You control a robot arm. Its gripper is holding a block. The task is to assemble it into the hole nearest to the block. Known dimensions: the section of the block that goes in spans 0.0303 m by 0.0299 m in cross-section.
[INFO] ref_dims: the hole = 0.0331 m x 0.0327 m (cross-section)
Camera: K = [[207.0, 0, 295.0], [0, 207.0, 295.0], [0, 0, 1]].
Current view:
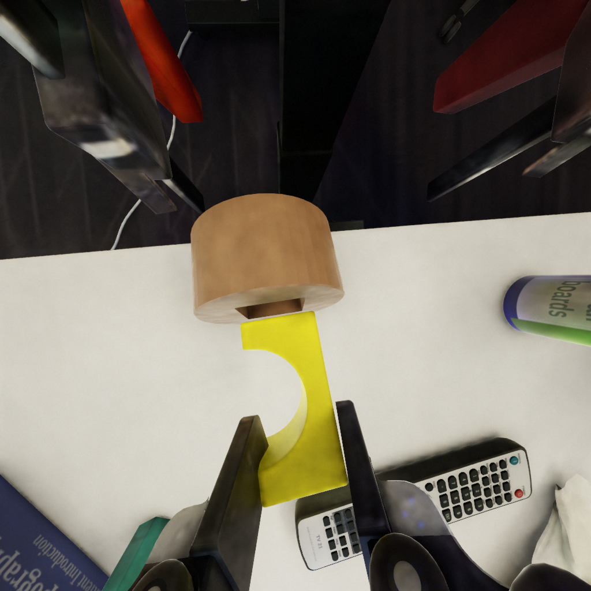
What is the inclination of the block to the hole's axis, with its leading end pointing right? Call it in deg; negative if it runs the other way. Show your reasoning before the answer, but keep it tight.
Leading end at (278, 321)
50 mm back along its center line: (298, 444)
If it were straight, that would be at (296, 445)
The difference has a component of 2.2 px right
At about 2.53 px/mm, that's 2.2 / 2.53 = 0.9 mm
Its back end leans asin(0.9 / 50) = 1° that way, so its leading end points left
Final answer: -1

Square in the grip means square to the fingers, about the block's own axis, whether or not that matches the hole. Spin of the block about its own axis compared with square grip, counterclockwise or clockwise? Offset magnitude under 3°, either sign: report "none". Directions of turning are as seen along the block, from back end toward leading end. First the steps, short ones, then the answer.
Across its leading end, its midline runs from (245, 326) to (309, 315)
Square in the fingers, that would run from (247, 327) to (309, 314)
So it's rolled about 13° clockwise
Final answer: Clockwise

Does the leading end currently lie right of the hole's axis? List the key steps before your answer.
Leading end at (278, 321), hole at (273, 309)
Gap along the axis ≈ 8.4 mm
Pushed straight in, it lands at (275, 303)
Its miss has a component of 3.1 px right
Scale that way ≈ 2.02 px/mm
Offset = 3.1 / 2.02 = 1.5 mm
Final answer: Yes
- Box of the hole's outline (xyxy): [233, 297, 306, 319]
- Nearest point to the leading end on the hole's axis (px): (275, 325)
